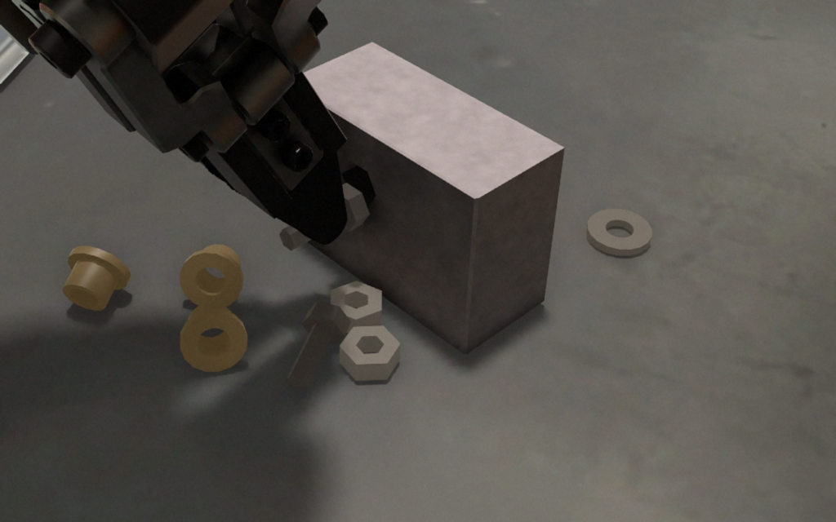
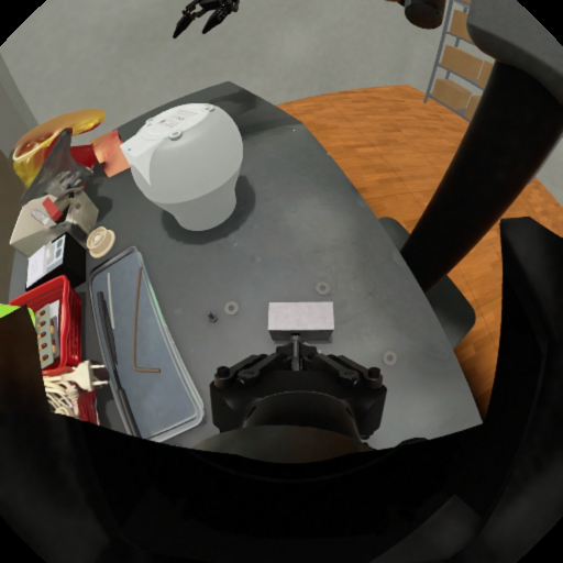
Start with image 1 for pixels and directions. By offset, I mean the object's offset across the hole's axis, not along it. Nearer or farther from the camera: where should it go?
nearer
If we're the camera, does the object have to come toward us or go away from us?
toward us
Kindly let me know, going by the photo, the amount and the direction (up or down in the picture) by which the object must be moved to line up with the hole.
Up, 3.2 mm
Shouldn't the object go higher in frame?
Yes
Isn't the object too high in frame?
No
